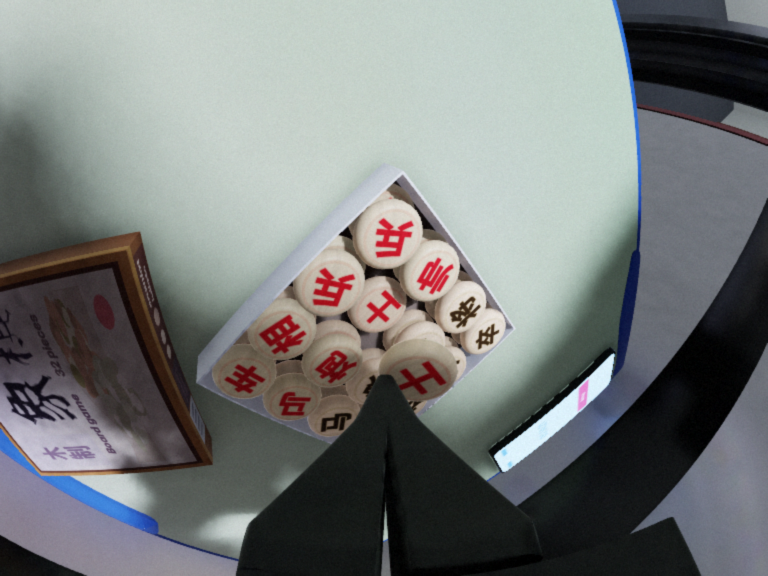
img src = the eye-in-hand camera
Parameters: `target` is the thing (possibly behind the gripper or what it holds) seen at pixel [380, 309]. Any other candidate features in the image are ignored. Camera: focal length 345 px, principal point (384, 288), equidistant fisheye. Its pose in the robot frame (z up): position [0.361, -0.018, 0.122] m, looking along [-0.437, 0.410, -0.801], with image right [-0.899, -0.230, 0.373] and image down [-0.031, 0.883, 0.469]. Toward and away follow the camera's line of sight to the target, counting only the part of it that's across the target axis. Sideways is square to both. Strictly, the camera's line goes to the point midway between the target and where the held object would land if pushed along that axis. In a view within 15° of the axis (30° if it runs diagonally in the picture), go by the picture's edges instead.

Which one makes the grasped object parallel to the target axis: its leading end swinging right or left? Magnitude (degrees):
left, 24°
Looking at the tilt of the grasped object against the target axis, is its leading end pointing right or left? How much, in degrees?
right, 24°
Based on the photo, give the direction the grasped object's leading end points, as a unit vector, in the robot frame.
[-0.41, -0.15, -0.90]
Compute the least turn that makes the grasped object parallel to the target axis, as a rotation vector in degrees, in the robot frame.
[9, -25, 0]
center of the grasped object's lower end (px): (417, 363)
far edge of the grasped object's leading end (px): (430, 385)
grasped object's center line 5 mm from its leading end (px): (417, 373)
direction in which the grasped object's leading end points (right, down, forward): [0.07, -0.54, 0.84]
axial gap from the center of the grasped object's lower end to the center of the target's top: 35.3 mm
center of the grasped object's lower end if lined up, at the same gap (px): (418, 362)
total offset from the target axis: 0.3 mm
